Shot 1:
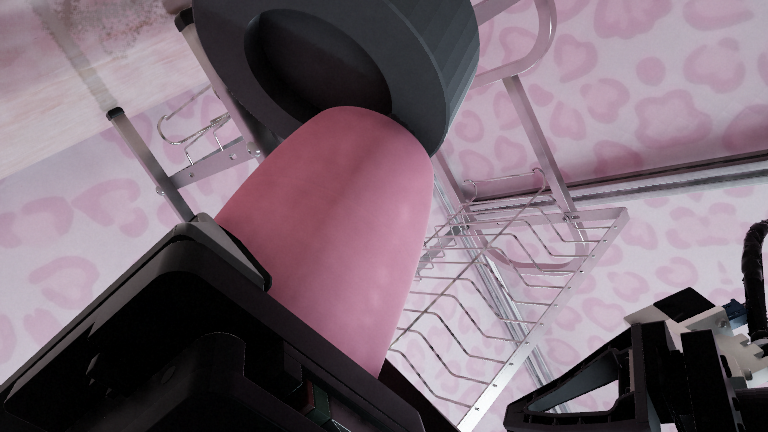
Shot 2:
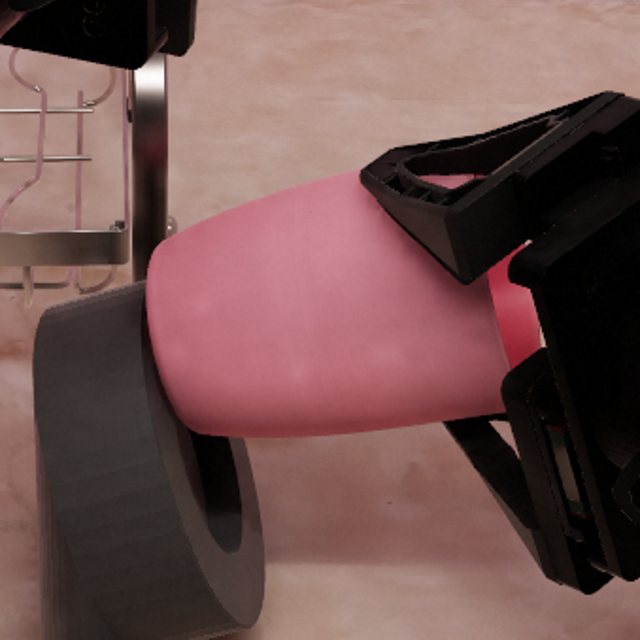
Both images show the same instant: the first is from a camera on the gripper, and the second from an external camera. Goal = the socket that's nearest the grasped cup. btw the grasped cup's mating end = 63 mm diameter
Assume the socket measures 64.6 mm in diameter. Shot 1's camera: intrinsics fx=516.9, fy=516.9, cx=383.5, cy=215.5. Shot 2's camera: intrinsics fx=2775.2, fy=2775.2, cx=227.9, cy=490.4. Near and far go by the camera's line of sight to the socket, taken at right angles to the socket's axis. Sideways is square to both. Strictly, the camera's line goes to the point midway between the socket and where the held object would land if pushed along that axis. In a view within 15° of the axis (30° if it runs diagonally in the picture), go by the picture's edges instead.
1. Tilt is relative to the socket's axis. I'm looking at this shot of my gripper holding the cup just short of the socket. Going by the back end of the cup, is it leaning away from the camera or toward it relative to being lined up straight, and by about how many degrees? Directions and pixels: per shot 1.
Toward the camera, 5°
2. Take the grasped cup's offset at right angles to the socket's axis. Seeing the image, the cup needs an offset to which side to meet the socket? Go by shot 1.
The left
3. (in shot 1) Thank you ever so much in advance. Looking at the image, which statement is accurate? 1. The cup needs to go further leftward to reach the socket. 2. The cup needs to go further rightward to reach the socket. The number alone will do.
1
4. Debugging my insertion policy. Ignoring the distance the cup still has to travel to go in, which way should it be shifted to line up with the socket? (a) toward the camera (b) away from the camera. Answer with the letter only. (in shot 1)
a
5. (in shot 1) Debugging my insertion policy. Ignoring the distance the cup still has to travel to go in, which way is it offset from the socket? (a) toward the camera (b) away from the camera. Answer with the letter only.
b
